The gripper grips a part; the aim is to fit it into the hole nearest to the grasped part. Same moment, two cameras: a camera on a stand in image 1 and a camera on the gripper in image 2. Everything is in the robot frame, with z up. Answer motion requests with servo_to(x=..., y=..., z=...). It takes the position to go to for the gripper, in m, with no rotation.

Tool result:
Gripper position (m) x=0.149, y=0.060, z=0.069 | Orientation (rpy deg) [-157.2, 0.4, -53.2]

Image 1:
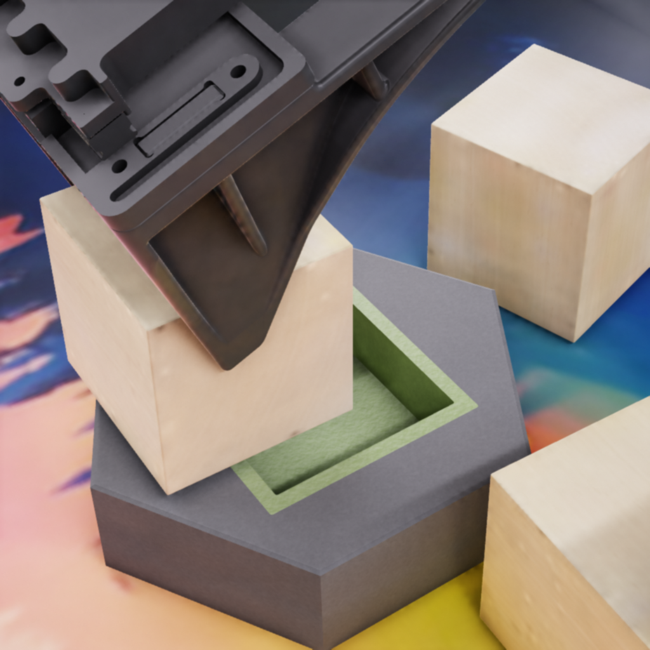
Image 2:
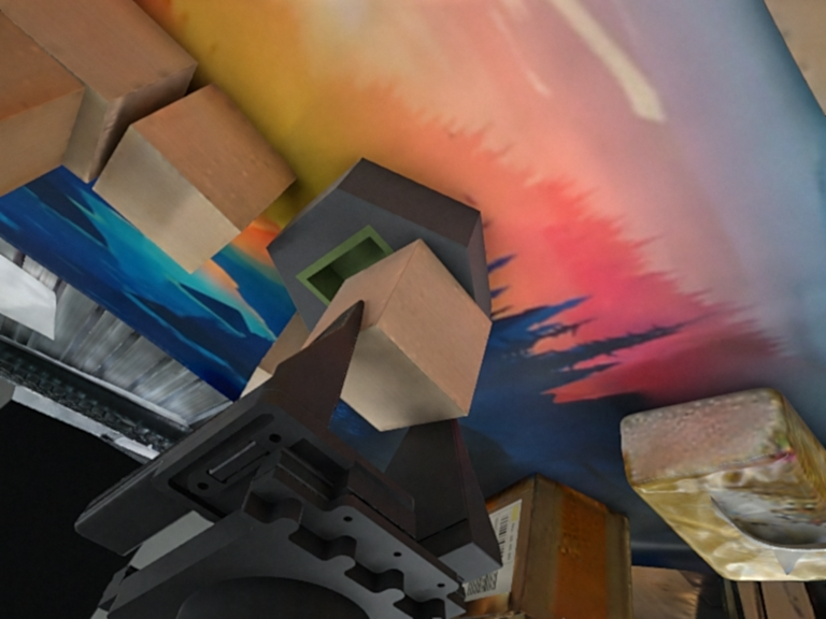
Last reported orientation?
[-157.2, 0.4, -53.2]

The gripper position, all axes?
x=0.149, y=0.060, z=0.069
